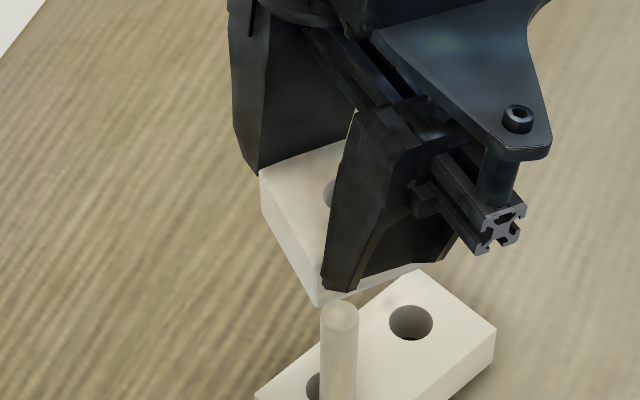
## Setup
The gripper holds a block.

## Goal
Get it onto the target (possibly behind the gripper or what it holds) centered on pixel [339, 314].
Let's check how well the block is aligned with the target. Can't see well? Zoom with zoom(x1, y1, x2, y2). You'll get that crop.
zoom(210, 80, 530, 400)
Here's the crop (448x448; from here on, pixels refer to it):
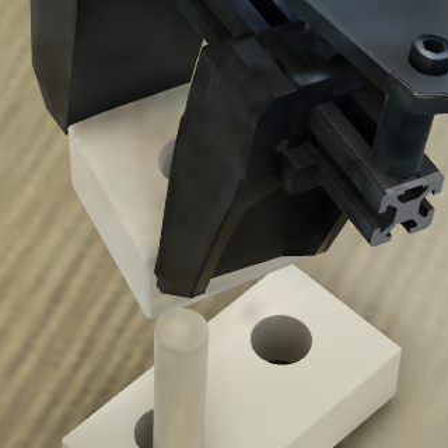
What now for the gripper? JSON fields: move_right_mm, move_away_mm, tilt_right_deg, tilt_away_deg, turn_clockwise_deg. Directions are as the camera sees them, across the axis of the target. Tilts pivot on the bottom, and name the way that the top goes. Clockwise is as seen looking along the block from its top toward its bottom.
{"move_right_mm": -1.4, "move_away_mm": 2.8, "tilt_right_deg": 2, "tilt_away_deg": 0, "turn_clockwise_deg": 0}
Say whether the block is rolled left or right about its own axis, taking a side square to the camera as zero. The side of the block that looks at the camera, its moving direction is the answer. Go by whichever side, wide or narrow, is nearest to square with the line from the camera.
right
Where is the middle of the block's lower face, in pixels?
[193, 220]
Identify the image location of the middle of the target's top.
[181, 328]
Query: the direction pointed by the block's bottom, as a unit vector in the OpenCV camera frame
[0.03, 0.64, 0.77]
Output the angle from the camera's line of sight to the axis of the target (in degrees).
37 degrees
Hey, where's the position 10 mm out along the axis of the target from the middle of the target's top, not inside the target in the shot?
[182, 292]
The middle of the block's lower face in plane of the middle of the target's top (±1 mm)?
no
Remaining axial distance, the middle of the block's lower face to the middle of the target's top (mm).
32.3 mm
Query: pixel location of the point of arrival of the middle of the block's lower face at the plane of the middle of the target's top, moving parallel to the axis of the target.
[189, 342]
